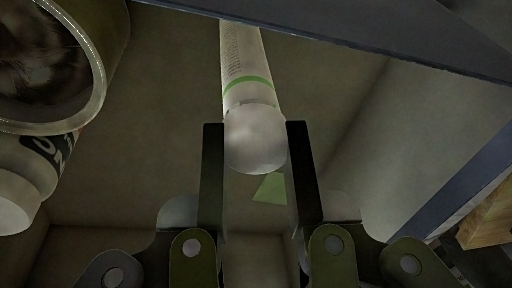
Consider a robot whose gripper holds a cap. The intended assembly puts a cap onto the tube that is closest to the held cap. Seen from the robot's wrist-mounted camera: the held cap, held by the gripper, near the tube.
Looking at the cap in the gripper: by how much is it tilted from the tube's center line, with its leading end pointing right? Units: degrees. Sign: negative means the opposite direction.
2
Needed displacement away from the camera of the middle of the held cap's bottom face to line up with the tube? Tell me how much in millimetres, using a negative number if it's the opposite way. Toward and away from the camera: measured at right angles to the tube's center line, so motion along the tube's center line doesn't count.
4.4
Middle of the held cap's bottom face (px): [254, 127]
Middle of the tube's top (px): [253, 120]
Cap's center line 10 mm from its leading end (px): [256, 147]
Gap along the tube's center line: 9.2 mm
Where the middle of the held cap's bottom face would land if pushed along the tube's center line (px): [252, 112]
